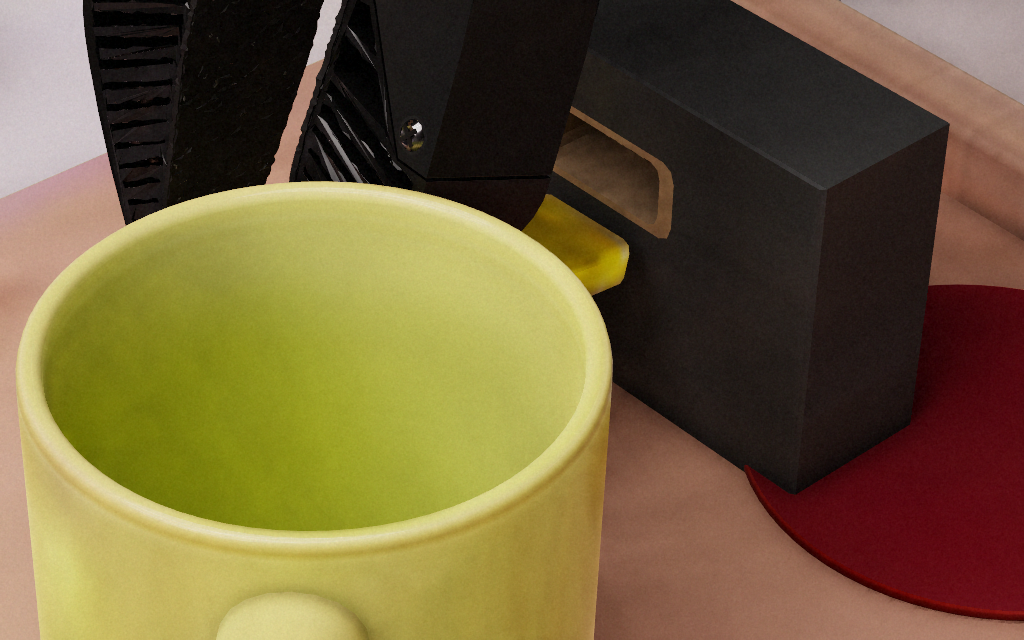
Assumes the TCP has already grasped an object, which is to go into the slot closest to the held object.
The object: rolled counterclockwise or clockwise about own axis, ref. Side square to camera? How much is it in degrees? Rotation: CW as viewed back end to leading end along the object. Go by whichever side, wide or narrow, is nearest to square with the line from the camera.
35 degrees clockwise

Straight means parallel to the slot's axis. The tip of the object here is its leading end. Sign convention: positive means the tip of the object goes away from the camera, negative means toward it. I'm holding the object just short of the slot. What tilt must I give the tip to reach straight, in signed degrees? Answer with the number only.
-11

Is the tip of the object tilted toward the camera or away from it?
away

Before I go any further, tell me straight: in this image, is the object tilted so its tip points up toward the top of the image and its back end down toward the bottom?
No

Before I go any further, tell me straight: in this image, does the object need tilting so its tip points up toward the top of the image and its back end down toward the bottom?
Yes

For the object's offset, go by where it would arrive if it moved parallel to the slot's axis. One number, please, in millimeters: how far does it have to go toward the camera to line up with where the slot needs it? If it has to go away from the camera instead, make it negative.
+9 mm

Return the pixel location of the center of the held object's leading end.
x=586, y=237

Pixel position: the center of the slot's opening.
x=600, y=162

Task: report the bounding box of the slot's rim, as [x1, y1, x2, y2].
[542, 96, 660, 229]

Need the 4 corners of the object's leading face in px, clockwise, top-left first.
x=547, y=188, x=636, y=242, x=625, y=287, x=537, y=232

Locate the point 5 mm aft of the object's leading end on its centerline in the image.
x=566, y=242

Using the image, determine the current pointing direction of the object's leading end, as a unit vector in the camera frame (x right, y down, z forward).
[0.70, -0.18, 0.69]

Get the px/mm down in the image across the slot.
5.8

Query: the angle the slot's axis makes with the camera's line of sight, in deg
54

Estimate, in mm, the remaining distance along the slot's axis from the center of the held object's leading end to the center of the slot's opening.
3 mm

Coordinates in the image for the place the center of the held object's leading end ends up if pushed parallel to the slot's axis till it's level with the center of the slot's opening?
x=600, y=230

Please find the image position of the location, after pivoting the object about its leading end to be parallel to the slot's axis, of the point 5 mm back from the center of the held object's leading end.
x=565, y=248

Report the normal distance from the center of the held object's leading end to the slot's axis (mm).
14
